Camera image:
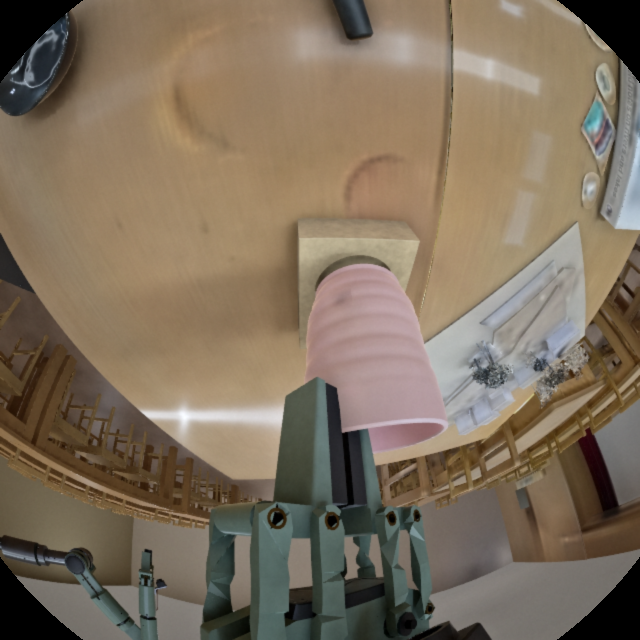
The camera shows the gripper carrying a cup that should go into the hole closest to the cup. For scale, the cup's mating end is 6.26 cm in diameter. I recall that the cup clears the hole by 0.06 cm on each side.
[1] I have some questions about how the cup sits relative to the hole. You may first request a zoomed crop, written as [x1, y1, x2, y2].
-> [150, 160, 480, 490]
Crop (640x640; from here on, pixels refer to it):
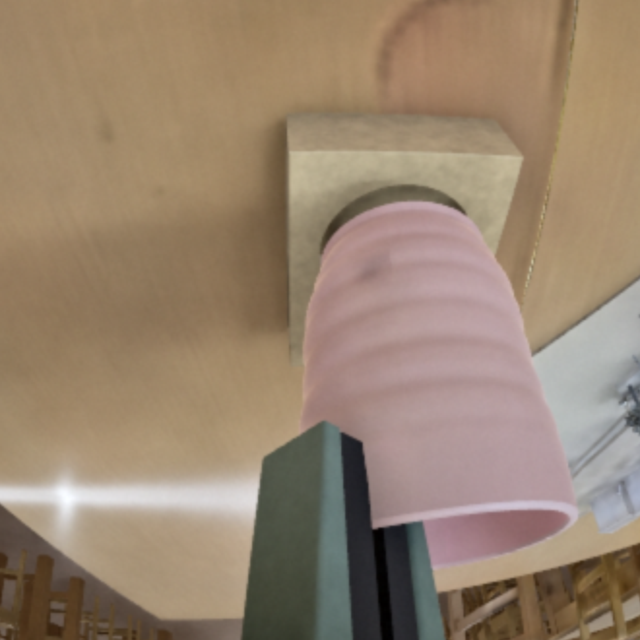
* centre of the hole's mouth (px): (397, 251)
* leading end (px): (403, 259)
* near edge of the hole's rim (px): (378, 189)
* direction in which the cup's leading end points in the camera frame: [-0.05, -0.80, 0.60]
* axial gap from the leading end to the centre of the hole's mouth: 21.1 mm
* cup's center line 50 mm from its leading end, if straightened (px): (434, 367)
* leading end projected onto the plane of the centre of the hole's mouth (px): (392, 225)
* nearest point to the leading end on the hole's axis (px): (408, 286)

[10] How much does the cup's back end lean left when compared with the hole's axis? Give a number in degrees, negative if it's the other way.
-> 5

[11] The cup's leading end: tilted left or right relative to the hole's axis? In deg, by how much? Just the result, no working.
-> right, 5 deg

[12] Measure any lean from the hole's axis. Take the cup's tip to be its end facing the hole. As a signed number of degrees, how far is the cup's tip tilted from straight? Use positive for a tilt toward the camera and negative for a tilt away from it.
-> +7°

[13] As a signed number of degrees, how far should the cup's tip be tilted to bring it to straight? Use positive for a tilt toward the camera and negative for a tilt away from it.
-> -7°

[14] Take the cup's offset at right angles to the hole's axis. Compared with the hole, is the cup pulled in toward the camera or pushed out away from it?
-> Pulled in

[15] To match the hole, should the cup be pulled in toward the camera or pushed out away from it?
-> Pushed out
